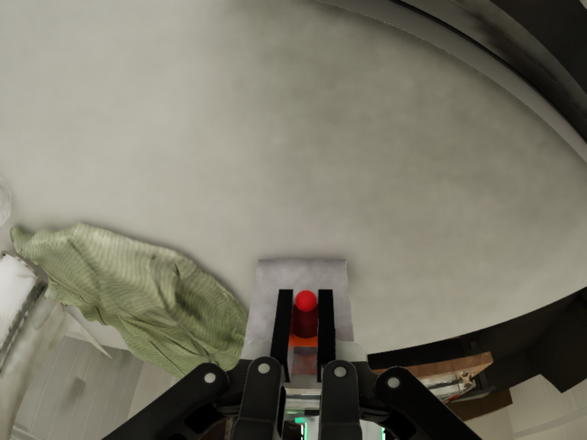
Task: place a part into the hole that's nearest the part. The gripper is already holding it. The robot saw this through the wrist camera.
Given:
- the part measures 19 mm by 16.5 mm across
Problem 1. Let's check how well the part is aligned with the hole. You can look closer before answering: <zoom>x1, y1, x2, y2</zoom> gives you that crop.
<zoom>260, 250, 390, 380</zoom>
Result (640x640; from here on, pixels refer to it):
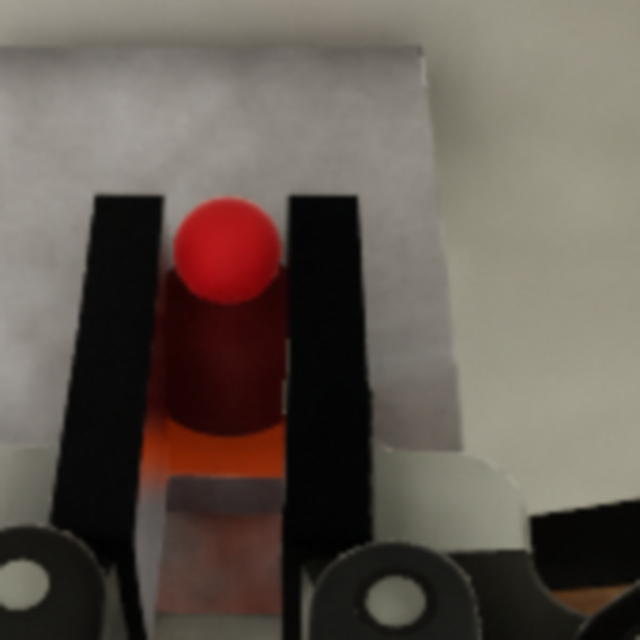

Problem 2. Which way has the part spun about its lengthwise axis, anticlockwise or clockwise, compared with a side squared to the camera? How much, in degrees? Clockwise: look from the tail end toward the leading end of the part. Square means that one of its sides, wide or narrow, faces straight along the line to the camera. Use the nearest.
3° clockwise

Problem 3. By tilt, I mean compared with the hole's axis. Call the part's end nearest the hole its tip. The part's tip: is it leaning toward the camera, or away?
toward

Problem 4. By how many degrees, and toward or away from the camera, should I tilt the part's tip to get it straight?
13 degrees, away from the camera.

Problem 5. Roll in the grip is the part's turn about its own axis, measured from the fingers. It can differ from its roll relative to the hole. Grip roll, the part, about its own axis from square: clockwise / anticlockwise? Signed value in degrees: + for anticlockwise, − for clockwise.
0

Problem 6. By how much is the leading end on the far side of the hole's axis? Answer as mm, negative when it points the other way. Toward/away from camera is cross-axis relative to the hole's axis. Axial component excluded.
-2.8

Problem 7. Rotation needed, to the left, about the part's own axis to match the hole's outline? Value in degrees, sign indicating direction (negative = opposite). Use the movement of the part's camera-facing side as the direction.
-1
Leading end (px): [230, 426]
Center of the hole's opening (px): [233, 444]
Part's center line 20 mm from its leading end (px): [228, 294]
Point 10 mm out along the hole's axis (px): [232, 405]
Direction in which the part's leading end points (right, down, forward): [0.04, 0.90, 0.43]
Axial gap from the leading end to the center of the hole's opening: 10.6 mm
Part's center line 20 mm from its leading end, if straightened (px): [229, 334]
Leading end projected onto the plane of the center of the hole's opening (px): [230, 466]
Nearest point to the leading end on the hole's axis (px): [232, 403]
